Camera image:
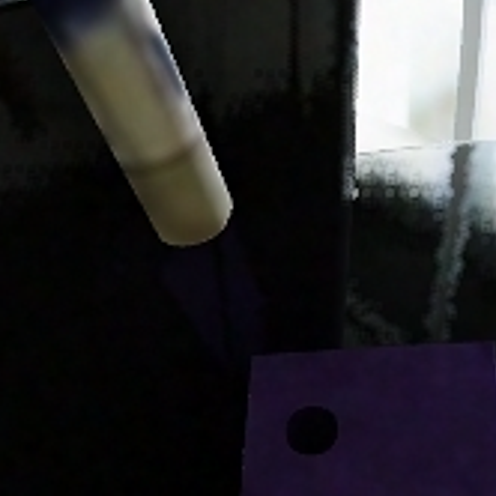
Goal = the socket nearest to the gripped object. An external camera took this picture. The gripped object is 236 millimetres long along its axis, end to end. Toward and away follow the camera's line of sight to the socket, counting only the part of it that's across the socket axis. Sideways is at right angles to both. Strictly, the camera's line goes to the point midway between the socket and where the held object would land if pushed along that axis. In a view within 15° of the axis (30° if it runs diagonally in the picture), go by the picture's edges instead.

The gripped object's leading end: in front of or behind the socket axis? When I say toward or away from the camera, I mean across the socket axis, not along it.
behind
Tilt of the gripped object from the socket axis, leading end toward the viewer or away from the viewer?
toward
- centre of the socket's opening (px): [311, 430]
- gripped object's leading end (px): [198, 224]
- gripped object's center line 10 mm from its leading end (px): [156, 138]
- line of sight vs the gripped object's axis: 55°
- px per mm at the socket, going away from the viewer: 6.1
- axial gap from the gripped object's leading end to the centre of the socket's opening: 40 mm
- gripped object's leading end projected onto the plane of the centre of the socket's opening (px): [288, 405]
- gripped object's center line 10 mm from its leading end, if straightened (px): [157, 143]
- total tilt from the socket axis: 5°
